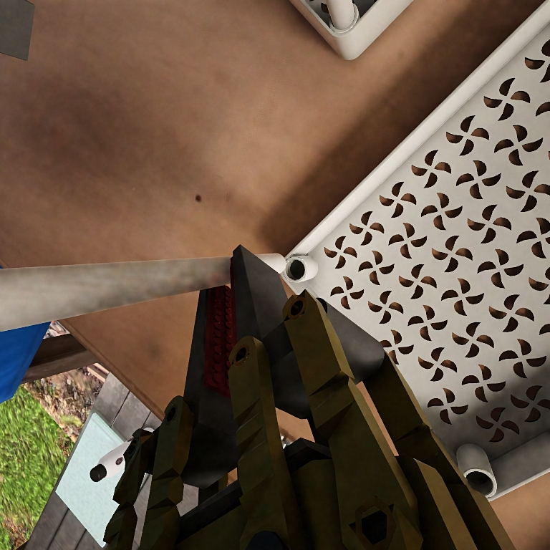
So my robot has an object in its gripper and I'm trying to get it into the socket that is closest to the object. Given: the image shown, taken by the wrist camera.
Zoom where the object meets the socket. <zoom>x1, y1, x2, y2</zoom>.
<zoom>220, 220, 320, 320</zoom>
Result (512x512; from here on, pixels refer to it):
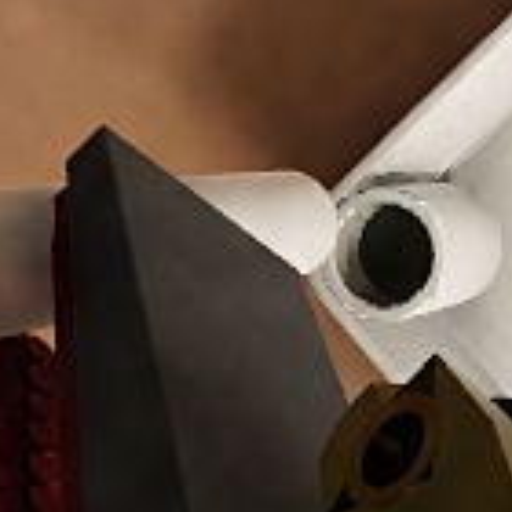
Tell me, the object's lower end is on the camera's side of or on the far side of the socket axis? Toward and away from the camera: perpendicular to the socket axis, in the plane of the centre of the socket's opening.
far side
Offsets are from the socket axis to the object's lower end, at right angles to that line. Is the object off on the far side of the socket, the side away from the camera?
Yes
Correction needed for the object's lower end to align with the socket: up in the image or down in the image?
down
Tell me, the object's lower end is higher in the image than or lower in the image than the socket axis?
higher
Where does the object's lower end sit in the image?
(288, 223)
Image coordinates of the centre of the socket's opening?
(381, 254)
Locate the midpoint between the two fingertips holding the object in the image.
(104, 323)
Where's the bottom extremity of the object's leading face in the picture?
(295, 276)
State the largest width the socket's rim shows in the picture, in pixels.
104 px
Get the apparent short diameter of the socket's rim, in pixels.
98 px
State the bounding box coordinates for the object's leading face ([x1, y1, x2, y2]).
[239, 170, 337, 276]
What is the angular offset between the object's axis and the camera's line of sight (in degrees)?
22 deg
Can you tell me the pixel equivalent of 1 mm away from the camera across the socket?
8.0
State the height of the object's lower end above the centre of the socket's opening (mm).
10 mm
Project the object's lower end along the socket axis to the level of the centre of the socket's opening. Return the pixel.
(319, 220)
